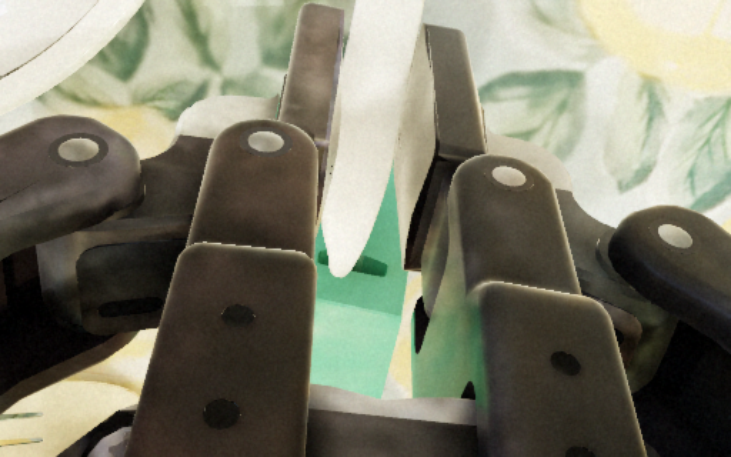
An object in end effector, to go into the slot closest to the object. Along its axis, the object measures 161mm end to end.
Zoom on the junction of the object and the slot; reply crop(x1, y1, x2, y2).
crop(170, 90, 460, 380)
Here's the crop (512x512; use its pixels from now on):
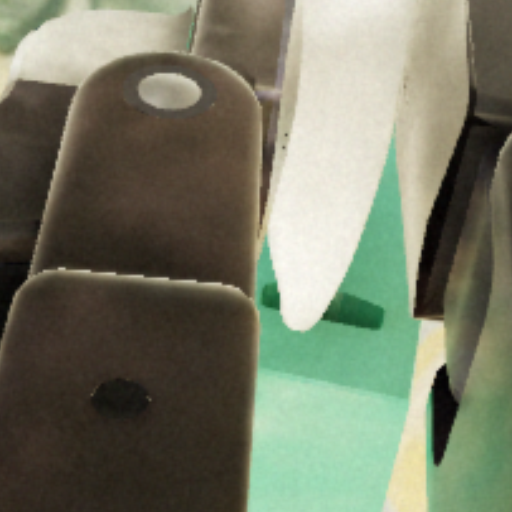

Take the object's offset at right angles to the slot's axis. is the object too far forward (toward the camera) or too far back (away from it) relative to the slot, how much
too far forward, 7.6 mm

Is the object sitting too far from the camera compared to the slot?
No

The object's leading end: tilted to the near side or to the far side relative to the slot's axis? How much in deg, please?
near side, 7°
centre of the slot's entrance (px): [323, 303]
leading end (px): [299, 323]
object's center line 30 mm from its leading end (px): [340, 76]
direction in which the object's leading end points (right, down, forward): [-0.15, 0.84, 0.53]
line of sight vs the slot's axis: 49°
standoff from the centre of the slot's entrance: 0.0031 m
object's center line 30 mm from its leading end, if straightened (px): [340, 94]
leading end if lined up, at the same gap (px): [327, 283]
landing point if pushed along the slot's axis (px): [295, 344]
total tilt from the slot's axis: 7°
